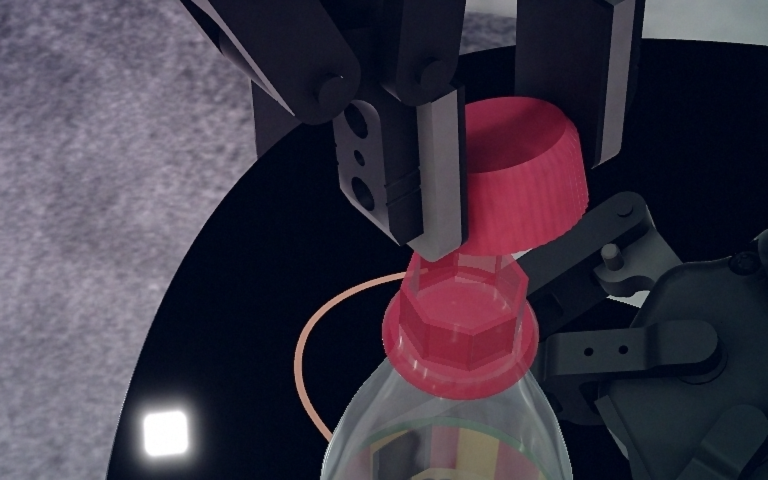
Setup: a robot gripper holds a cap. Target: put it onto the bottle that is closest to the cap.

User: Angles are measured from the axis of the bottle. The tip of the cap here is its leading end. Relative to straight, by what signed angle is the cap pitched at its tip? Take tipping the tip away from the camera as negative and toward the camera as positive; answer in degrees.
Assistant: +17°
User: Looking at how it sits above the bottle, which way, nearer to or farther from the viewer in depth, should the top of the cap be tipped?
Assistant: Toward the viewer
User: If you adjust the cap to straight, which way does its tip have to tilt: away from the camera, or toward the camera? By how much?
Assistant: Away from the camera, 17 degrees
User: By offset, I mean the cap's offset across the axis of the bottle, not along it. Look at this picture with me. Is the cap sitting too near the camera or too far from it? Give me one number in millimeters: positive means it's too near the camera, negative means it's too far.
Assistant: -1.2 mm
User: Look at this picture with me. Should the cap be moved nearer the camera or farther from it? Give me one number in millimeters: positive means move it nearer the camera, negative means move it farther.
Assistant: +1.2 mm
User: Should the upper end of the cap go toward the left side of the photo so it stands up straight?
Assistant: No
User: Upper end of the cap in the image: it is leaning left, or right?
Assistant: left
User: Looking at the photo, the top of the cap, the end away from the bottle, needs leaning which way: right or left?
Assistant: right
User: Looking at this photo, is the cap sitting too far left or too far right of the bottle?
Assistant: It's sitting too far right.
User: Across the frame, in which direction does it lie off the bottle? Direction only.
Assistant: right
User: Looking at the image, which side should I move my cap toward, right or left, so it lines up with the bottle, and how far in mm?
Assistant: Left, 6.2 mm
